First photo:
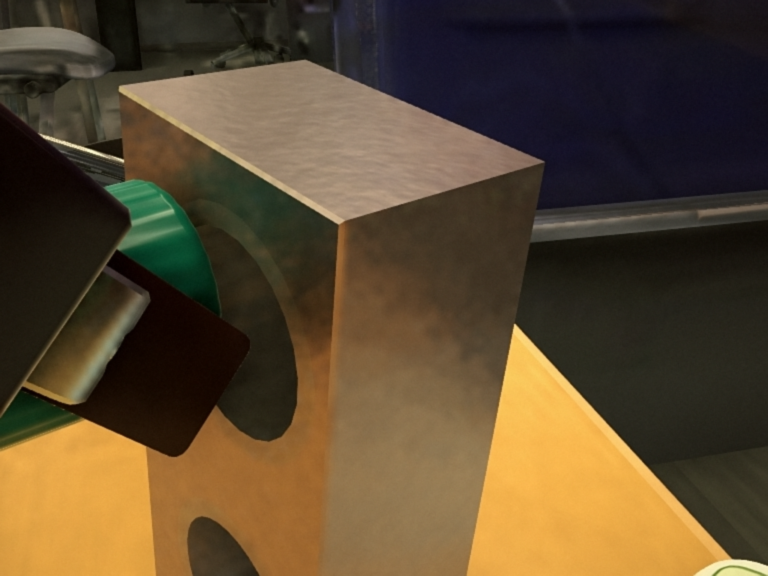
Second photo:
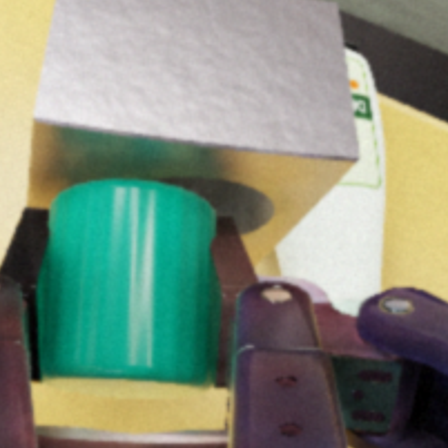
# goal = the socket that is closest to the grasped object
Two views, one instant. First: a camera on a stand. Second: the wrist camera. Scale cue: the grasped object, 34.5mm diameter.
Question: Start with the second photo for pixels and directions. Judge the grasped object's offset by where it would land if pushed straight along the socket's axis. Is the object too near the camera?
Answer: Yes
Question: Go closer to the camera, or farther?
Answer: Farther.
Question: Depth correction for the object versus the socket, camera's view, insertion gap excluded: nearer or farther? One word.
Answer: farther
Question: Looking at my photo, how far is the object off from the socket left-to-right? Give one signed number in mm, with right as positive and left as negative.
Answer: -12.3 mm
